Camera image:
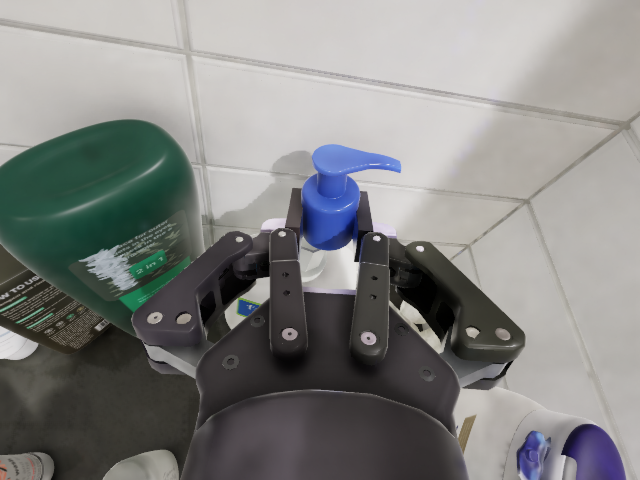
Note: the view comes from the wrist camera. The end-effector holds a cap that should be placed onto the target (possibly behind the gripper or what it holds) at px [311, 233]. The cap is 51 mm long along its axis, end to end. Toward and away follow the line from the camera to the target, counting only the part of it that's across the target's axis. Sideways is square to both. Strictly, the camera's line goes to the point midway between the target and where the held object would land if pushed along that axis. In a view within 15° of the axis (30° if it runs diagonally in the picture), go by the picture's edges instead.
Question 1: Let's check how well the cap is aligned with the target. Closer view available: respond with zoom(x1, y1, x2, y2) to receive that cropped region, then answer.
zoom(260, 120, 410, 270)
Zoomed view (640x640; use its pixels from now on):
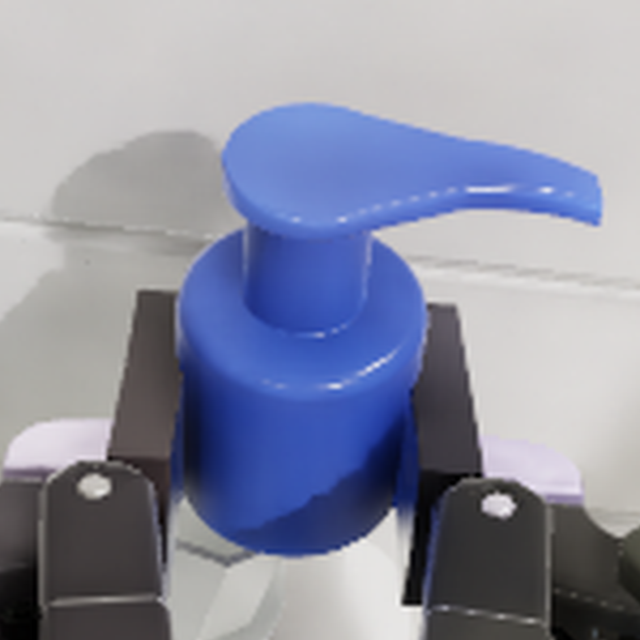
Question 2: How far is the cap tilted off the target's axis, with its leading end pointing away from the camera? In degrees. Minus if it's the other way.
-7
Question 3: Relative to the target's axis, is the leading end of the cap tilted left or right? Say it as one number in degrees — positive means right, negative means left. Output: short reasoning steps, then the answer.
Leading end at (289, 466)
50 mm back along its center line: (313, 166)
If it were straight, that would be at (397, 235)
The difference has a component of 104.9 px left
At about 9.5 px/mm, that's 104.9 / 9.5 = 11.0 mm
Its top leans asin(11.0 / 50) = 13° that way, so its leading end points right
Answer: 13
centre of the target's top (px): (220, 482)
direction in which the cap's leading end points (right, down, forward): [-0.03, 0.62, 0.79]
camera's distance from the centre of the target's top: 20.5 cm
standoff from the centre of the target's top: 7.2 mm
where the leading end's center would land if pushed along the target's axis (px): (277, 491)
